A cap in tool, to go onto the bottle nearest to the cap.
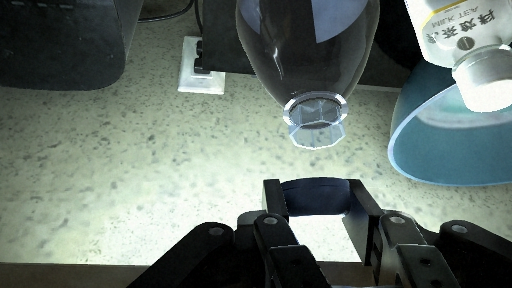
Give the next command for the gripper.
Swing the cap's tail end 13° nearer to the camera, pivoting on its leading end. Shift the cap 4 mm to the right and 2 mm nearer to the camera. Then slide it straight on.
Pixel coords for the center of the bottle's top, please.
(317, 135)
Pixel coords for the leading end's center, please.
(312, 184)
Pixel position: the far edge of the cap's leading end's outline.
(313, 190)
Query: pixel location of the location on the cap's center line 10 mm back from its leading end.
(314, 206)
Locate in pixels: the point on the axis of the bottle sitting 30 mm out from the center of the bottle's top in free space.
(323, 194)
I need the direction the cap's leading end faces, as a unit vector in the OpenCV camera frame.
[-0.03, -0.96, 0.29]
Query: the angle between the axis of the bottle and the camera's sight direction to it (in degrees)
59
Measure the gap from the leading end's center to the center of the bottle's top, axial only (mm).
24
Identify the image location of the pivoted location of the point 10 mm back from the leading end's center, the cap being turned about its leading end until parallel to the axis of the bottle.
(314, 205)
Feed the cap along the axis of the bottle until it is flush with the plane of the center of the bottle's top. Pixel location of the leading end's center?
(308, 138)
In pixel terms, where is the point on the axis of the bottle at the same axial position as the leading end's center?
(322, 181)
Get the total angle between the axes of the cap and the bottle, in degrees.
13
